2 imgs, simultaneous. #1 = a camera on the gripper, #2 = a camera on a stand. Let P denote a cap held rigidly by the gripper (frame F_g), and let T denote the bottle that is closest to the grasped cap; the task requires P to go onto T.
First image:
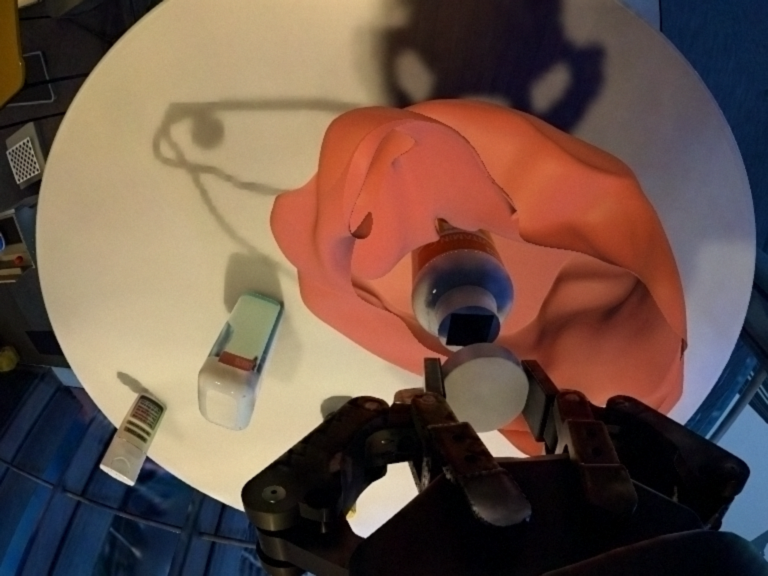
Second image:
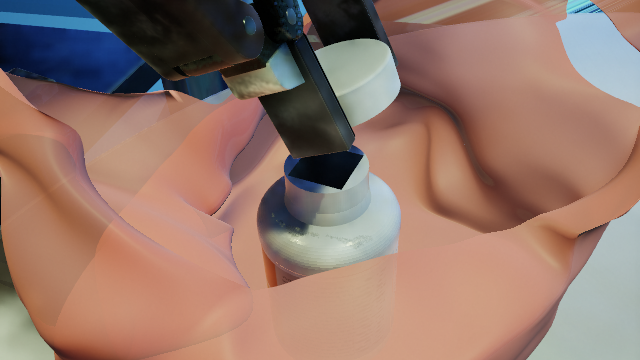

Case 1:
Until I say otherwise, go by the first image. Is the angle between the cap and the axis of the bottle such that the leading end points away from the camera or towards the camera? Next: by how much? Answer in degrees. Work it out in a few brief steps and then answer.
If it were straight, the cap would be seen about 51° from end-on
It's seen about 33° from end-on
Its tail end leans 51 - 33 = 18° towards the camera, so its leading end points away from the camera
Answer: 18° away

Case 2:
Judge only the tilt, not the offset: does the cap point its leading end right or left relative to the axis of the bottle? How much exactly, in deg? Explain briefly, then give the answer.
Leading end at (480, 382)
10 mm back along its center line: (483, 394)
If it were straight, that would be at (483, 400)
The difference has a component of 1.2 px right
At about 2.35 px/mm, that's 1.2 / 2.35 = 0.5 mm
Its tail end leans asin(0.5 / 10) = 3° that way, so its leading end points left
Answer: 3° left

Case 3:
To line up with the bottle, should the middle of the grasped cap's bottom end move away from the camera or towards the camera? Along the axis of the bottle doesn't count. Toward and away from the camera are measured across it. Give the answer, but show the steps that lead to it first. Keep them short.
The first image: leading end at (480, 382), bottle at (469, 330)
The second image: leading end at (343, 99), bottle at (326, 165)
Let g be the gap along the axis, d the offset away from the first image's camera, and s the offset to the right in the first image
s ≈ 0.3 mm
In the first image it looks 23.6 mm out along the axis: 0.68 g + 0.73 d = 23.6
In the second image it looks 6.5 mm across the axis (right is positive): 0.99 d + 0.12 s = 6.5
Solving: g = 27.7 mm, d = 6.5 mm
Answer: towards

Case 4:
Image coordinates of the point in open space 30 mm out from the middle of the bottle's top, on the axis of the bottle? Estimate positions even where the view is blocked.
(478, 377)

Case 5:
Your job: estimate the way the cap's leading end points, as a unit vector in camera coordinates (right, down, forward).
[0.08, -0.30, 0.95]

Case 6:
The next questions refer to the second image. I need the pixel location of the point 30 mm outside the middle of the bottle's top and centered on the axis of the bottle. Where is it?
(323, 94)

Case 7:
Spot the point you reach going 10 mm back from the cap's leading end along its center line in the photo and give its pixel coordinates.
(333, 73)

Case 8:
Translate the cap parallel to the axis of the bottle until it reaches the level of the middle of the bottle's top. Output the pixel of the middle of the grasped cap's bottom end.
(344, 165)

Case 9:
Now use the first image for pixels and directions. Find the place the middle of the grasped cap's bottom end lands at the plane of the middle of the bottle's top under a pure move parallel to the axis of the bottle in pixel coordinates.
(472, 340)

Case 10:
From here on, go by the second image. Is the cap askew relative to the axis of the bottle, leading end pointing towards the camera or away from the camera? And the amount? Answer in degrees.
5° towards

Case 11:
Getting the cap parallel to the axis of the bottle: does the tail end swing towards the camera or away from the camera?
towards
